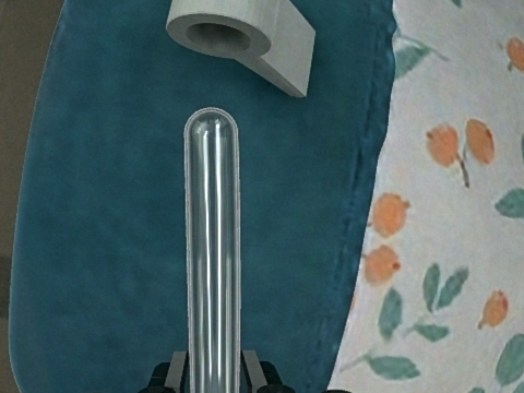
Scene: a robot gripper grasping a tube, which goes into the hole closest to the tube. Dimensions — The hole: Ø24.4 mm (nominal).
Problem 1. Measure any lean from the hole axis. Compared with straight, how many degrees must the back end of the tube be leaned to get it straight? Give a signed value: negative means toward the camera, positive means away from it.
+2°

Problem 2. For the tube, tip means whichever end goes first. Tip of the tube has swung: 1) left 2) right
1

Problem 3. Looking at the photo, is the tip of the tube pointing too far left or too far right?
It's pointing too far left.

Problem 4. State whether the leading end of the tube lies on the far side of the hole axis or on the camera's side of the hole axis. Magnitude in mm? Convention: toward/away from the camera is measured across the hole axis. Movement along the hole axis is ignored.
7.4 mm to the far side
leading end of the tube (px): [210, 108]
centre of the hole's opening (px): [218, 38]
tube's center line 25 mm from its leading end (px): [212, 174]
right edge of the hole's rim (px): [251, 45]
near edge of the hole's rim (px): [221, 24]
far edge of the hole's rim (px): [216, 50]
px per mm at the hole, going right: 2.8
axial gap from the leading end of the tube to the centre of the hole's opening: 25.9 mm
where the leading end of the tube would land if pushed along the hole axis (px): [222, 46]
